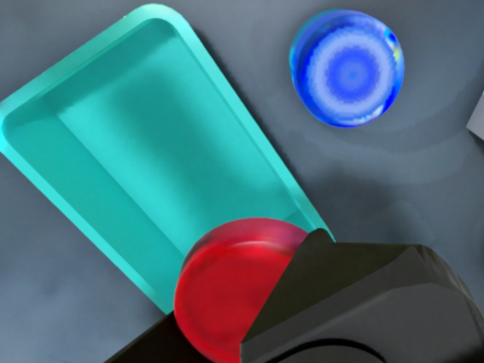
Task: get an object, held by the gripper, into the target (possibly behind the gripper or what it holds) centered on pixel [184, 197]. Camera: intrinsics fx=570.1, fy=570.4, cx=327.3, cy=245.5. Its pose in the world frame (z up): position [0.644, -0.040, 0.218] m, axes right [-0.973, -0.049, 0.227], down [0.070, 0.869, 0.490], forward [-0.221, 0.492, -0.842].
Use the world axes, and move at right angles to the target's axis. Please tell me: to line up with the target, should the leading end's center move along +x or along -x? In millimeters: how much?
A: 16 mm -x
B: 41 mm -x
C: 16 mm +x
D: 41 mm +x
C
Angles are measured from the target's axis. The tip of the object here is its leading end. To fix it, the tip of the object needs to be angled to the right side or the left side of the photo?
It needs to be angled to the left side.
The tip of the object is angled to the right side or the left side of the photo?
It is angled to the right side.
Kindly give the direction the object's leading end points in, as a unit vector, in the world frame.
[-0.13, 0.01, -0.99]
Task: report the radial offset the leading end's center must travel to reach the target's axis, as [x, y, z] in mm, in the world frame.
[16.2, 9.5, 0.0]
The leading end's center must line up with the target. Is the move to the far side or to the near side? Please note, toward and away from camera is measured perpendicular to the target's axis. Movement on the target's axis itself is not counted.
far side
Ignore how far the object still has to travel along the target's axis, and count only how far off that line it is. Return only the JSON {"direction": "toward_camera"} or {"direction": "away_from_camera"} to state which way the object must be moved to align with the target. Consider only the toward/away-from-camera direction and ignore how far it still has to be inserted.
{"direction": "away_from_camera"}
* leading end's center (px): (258, 285)
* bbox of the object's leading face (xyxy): [179, 216, 335, 347]
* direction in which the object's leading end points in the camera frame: [-0.10, -0.49, 0.87]
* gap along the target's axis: 71 mm
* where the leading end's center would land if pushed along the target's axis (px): (232, 168)
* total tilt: 7°
